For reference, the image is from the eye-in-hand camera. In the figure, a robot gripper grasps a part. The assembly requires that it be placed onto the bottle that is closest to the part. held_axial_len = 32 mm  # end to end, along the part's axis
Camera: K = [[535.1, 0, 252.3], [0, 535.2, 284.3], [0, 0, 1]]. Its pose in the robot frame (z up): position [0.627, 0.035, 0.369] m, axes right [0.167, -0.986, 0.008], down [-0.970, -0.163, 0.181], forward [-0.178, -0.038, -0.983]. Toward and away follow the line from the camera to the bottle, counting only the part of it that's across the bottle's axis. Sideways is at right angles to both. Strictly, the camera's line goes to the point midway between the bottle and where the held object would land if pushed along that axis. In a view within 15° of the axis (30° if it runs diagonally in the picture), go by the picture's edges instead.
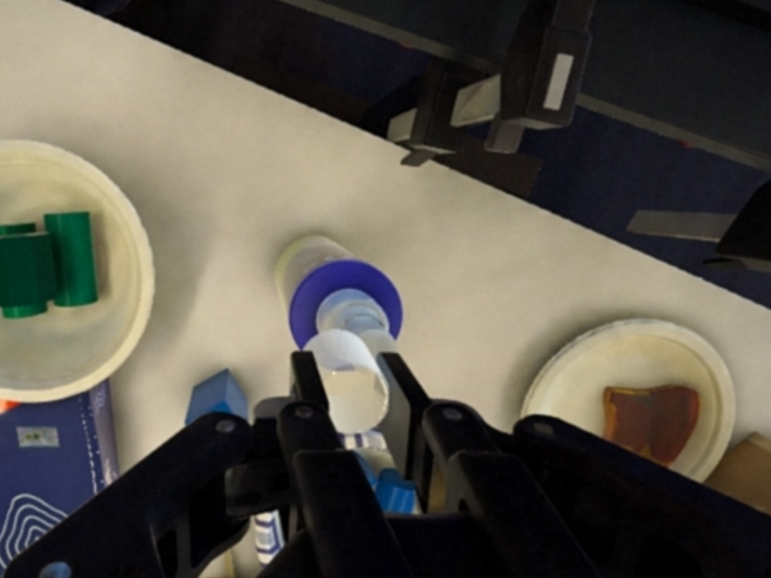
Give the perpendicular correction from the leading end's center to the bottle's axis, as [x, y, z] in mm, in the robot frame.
[4.8, -13.7, 0.0]
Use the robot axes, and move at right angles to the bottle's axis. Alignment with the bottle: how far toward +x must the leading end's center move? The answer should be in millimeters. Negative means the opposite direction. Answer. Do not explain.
+5
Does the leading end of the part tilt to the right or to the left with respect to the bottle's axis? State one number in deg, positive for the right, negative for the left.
0
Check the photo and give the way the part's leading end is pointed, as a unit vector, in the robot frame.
[0.00, 0.01, -1.00]
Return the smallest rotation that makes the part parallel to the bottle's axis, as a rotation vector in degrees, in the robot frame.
[0, 0, 0]
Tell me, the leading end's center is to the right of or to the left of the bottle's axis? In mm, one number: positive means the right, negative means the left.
-13
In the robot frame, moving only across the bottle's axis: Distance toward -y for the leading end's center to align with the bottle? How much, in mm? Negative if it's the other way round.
+14
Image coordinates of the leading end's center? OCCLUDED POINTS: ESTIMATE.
[334, 364]
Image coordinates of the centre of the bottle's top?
[373, 352]
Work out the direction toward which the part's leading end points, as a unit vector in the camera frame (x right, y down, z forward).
[-0.02, -0.18, 0.98]
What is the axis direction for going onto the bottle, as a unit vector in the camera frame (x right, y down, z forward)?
[-0.01, -0.18, 0.98]
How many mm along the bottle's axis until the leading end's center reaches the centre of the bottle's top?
5 mm
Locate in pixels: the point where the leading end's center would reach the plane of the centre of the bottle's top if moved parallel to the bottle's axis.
[332, 359]
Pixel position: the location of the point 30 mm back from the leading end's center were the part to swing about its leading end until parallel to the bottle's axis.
[351, 398]
